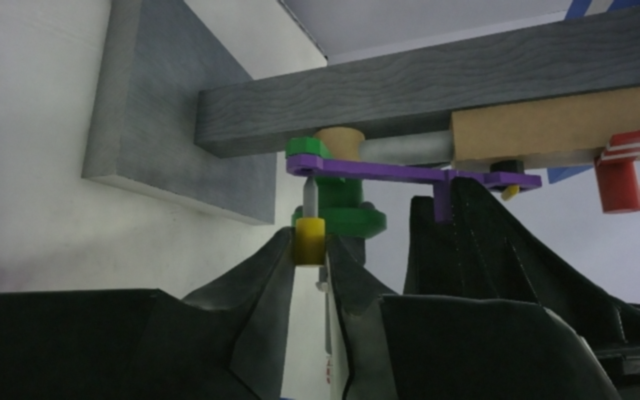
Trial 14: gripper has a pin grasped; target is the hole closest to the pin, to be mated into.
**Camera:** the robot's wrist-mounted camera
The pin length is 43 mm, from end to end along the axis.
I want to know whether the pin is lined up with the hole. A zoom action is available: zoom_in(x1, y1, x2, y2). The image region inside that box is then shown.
zoom_in(260, 130, 360, 230)
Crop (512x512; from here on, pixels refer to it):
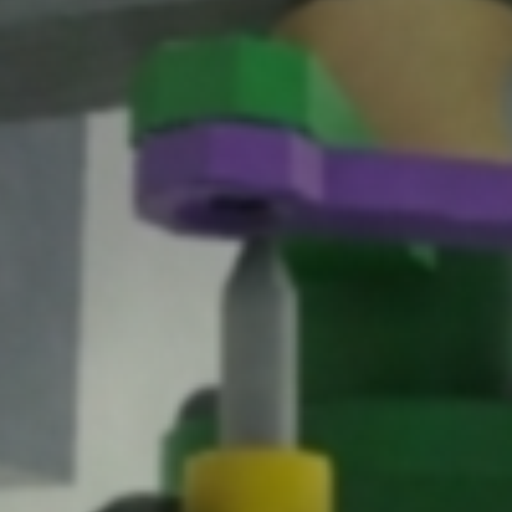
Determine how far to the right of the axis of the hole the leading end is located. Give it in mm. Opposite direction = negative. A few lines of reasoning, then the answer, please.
Leading end at [259, 237], hole at [230, 213]
Gap along the axis ≈ 2.2 mm
Pushed straight in, it lands at [260, 215]
Its miss has a component of 29.1 px to the right
Scale that way ≈ 10.52 px/mm
Offset = 29.1 / 10.52 = 2.8 mm
=> 2.8
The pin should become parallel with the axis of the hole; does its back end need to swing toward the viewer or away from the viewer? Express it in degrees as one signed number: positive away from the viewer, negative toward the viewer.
5
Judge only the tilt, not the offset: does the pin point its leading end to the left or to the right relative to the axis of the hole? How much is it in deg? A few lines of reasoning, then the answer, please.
Leading end at [259, 237]
20 mm back along its center line: [258, 442]
If it were straight, that would be at [256, 446]
The difference has a component of 1.9 px to the right
At about 10.87 px/mm, that's 1.9 / 10.87 = 0.2 mm
Its back end leans asin(0.2 / 20) = 1° that way, so its leading end points to the left
=> Left, 1 deg
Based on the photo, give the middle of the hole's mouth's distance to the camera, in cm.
15.7 cm
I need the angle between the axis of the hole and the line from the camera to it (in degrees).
73 deg
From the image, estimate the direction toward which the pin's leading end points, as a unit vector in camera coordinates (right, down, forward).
[0.00, -0.96, 0.29]
